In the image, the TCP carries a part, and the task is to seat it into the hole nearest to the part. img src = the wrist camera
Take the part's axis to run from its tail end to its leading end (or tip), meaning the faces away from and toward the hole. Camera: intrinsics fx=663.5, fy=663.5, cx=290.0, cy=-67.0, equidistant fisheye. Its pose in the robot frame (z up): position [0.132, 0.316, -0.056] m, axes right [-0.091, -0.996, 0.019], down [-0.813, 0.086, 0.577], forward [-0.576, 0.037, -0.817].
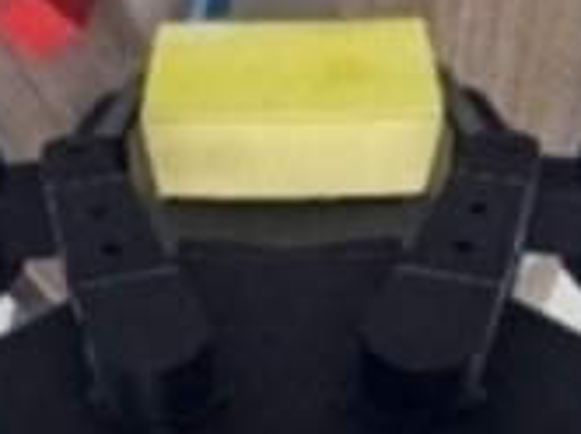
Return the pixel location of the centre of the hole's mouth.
x=284, y=150

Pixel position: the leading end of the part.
x=291, y=150

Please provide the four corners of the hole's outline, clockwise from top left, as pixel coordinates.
x=167, y=98, x=401, y=99, x=417, y=202, x=151, y=202

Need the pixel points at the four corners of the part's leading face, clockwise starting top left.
x=174, y=104, x=408, y=101, x=424, y=195, x=159, y=199

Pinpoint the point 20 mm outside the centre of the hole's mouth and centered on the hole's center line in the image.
x=284, y=100

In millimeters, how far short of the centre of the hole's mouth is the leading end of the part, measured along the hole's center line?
10 mm

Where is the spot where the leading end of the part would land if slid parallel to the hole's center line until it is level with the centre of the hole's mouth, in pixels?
x=290, y=173

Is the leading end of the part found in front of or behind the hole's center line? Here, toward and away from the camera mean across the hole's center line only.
In front

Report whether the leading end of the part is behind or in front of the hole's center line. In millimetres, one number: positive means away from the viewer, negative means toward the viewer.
-7

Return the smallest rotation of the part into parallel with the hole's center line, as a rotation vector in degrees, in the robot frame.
[0, -1, -2]

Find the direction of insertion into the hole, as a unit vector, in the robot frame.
[-0.99, 0.10, 0.00]

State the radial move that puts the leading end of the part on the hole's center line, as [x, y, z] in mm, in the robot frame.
[0.2, 1.5, -7.3]

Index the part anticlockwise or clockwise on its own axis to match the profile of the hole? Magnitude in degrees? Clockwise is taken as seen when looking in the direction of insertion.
Anticlockwise, 0.3°
